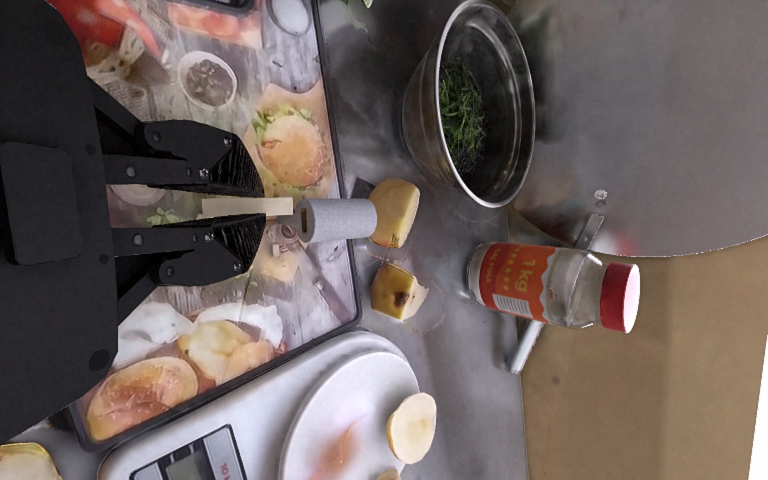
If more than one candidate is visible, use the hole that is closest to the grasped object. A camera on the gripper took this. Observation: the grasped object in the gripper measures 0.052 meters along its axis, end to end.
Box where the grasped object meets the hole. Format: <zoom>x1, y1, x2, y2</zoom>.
<zoom>210, 150, 320, 260</zoom>
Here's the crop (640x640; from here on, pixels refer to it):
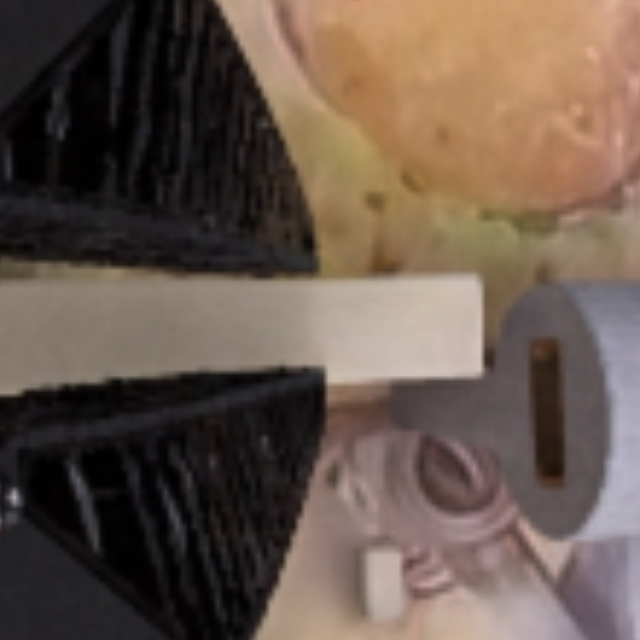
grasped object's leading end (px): (482, 325)
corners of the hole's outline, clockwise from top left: (530, 349), (558, 348), (564, 478), (536, 475)
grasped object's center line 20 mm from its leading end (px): (293, 329)
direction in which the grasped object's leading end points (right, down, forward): [0.91, -0.07, 0.40]
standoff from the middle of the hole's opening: 6.1 mm
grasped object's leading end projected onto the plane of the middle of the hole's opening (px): (533, 324)
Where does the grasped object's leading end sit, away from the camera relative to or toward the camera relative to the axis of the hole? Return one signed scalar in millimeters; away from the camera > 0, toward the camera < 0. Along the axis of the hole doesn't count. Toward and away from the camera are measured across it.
2.3
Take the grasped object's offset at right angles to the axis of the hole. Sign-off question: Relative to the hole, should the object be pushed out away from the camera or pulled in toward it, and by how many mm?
In toward the camera, 2.3 mm
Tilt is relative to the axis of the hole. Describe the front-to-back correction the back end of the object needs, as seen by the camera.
Leaning toward the camera
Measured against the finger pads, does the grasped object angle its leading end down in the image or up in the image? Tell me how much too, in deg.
0°
